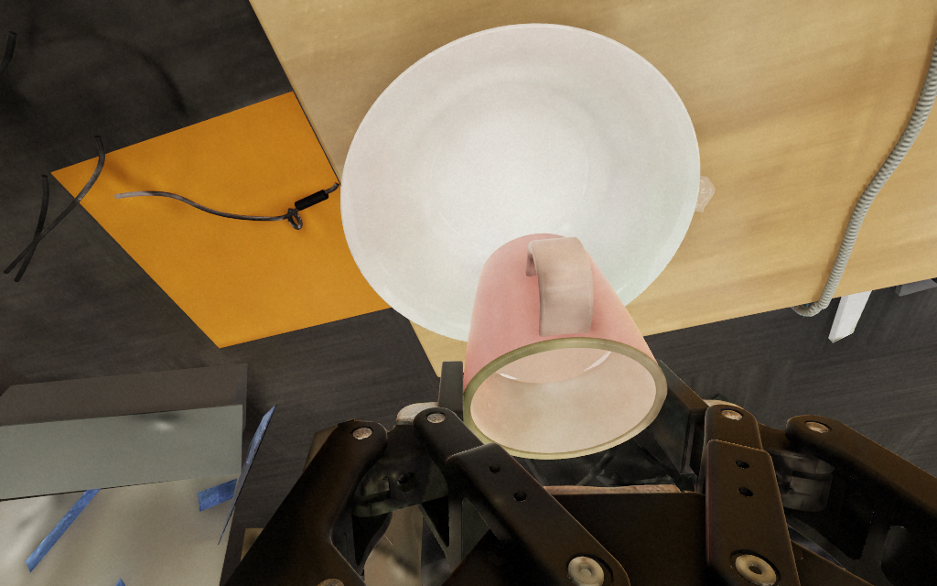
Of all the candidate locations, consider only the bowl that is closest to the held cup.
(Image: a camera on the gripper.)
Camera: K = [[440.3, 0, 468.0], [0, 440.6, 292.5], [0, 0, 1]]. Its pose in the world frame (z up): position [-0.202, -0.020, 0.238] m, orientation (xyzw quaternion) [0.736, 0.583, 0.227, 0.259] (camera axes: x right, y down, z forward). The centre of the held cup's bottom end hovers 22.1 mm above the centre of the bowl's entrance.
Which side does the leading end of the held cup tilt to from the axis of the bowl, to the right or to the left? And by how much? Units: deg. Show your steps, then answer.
Leading end at (535, 278)
50 mm back along its center line: (554, 369)
If it were straight, that would be at (556, 367)
The difference has a component of 3.1 px to the left
At about 2.88 px/mm, that's 3.1 / 2.88 = 1.1 mm
Its back end leans asin(1.1 / 50) = 1° that way, so its leading end points to the right
=> Right, 1 degree
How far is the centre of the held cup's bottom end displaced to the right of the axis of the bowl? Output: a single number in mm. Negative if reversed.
2.2
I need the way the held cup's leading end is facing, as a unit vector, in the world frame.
[-0.02, 0.02, -1.00]
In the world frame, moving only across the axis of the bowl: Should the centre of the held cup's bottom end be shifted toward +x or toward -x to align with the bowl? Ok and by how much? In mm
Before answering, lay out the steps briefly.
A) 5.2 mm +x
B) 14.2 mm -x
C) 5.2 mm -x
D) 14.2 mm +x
Move to the right ≈ -2.2 mm, along [-0.05, 1.00, 0.00]
Move further from the camera ≈ -14.3 mm, along [1.00, 0.05, 0.00]
x: -2.2 × -0.05 + -14.3 × 1.0 = -14.2 mm
=> B
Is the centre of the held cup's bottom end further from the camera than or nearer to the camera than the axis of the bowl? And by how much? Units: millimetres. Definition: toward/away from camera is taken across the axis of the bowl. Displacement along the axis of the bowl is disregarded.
Further, 14.3 mm
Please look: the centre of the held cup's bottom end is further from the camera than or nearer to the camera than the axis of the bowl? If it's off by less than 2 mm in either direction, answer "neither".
Further
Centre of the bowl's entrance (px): (518, 226)
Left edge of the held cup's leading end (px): (481, 290)
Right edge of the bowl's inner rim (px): (694, 182)
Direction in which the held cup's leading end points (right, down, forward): [-0.02, -0.66, 0.75]
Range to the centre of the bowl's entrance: 20.4 cm
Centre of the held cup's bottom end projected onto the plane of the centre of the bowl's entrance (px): (528, 249)
